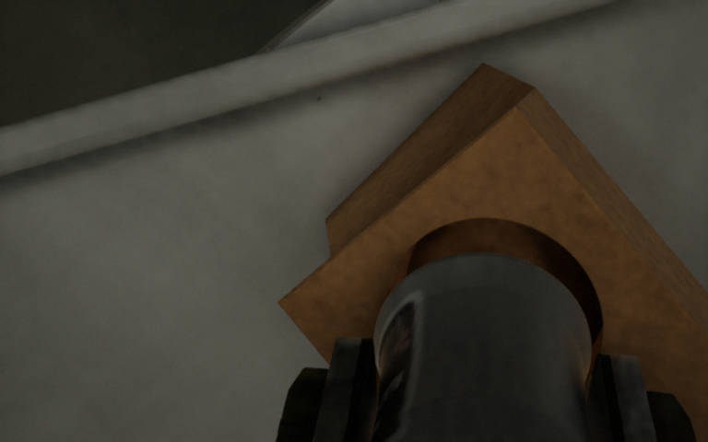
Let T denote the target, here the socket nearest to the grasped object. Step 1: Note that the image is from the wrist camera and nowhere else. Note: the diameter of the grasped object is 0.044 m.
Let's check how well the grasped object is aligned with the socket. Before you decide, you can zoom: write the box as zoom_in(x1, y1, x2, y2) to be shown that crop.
zoom_in(298, 32, 708, 442)
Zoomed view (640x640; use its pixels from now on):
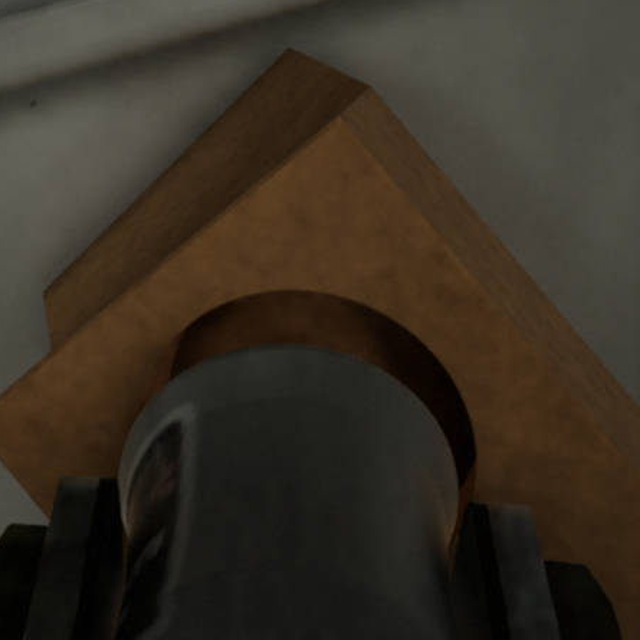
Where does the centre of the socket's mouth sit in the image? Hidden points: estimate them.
(298, 454)
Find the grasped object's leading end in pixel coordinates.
(284, 488)
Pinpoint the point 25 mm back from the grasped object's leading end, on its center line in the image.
(284, 608)
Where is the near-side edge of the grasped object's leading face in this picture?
(350, 351)
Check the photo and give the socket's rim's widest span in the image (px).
347 px
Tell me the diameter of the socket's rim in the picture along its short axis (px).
310 px
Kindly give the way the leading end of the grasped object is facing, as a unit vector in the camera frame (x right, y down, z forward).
[0.14, -0.41, 0.90]
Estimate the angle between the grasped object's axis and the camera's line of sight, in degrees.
33°
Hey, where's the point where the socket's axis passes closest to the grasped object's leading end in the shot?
(289, 473)
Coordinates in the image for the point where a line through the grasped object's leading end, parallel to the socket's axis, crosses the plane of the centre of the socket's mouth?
(293, 468)
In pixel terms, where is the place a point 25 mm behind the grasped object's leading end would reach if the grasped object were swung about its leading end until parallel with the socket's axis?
(245, 575)
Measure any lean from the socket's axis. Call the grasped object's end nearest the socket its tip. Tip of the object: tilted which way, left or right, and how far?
13° to the left
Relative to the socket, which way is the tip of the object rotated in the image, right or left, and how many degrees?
Left, 13 degrees
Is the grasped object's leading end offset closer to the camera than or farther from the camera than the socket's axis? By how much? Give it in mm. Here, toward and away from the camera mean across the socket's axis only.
farther, 2.3 mm
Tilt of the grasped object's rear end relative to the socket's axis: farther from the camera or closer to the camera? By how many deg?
farther, 5°
